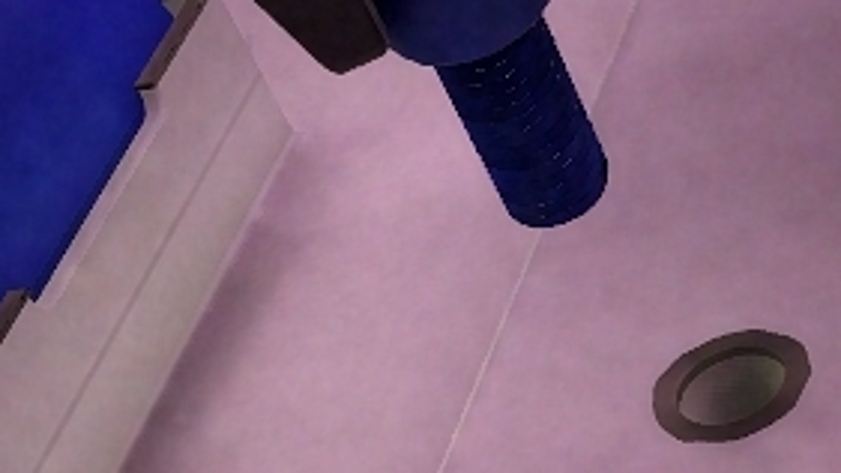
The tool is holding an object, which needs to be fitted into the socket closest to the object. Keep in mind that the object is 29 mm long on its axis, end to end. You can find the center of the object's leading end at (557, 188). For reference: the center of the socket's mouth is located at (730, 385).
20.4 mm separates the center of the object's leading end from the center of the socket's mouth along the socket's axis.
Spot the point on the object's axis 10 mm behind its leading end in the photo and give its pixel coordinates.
(517, 97)
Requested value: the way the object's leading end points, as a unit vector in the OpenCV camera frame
[0.33, 0.47, 0.82]
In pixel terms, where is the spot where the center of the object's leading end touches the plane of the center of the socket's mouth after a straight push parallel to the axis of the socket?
(646, 387)
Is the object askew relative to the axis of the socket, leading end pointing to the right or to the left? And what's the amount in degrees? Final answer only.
0°
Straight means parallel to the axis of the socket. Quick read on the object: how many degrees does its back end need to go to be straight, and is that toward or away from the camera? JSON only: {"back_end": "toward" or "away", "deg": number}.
{"back_end": "away", "deg": 14}
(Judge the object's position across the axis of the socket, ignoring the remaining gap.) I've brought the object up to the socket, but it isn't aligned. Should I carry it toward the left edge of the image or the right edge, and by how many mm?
The right edge, 6.1 mm
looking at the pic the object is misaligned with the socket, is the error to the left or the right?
to the left
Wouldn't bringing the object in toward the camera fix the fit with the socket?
Yes
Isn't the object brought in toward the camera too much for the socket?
No
